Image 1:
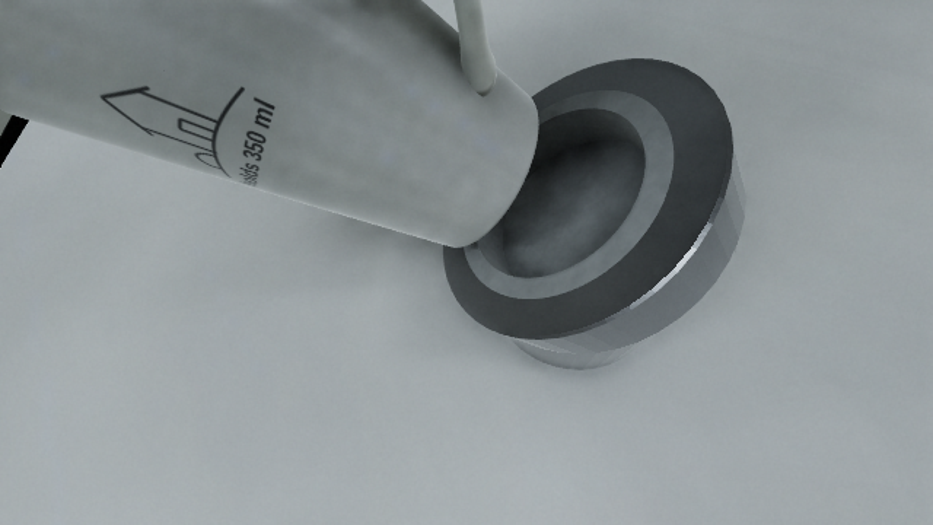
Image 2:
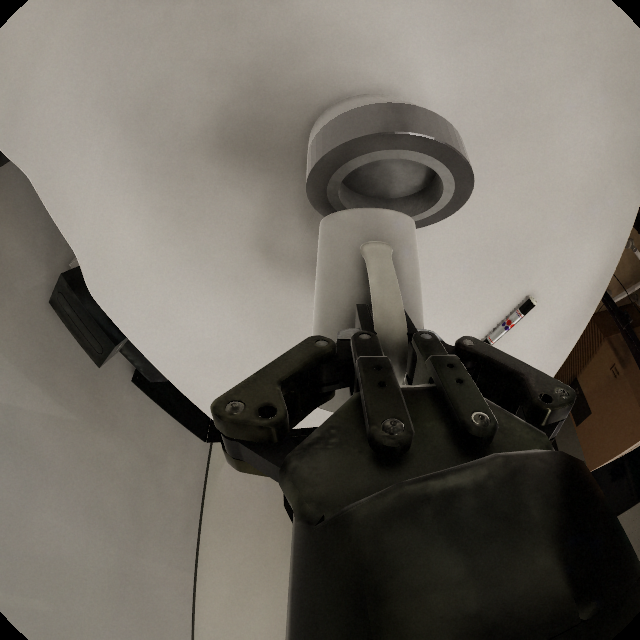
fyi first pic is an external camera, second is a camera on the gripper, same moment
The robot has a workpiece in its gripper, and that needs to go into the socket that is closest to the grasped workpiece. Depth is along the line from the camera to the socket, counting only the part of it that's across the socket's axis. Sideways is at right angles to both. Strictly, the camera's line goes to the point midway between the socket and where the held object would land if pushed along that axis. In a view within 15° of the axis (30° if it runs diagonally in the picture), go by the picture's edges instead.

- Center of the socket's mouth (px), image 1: x=544, y=190
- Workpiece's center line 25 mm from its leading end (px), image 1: x=430, y=145
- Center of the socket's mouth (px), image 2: x=391, y=193
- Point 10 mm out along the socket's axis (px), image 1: x=530, y=177
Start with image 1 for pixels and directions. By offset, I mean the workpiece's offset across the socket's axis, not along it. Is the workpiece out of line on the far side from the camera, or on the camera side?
On the far side from the camera, 25.2 mm.
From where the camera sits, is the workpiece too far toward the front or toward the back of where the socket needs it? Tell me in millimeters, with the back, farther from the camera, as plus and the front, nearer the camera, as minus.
+25.2 mm
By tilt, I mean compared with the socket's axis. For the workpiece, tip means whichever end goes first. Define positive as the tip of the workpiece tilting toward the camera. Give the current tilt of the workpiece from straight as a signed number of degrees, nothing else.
7
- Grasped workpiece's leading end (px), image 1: x=480, y=172
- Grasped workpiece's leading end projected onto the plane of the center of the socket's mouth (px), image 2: x=366, y=210
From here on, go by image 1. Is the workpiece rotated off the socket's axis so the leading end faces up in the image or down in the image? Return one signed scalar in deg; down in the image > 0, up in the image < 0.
-10
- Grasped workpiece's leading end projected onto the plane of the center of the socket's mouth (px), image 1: x=497, y=186
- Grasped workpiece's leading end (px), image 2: x=367, y=224
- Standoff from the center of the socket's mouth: 12.1 mm
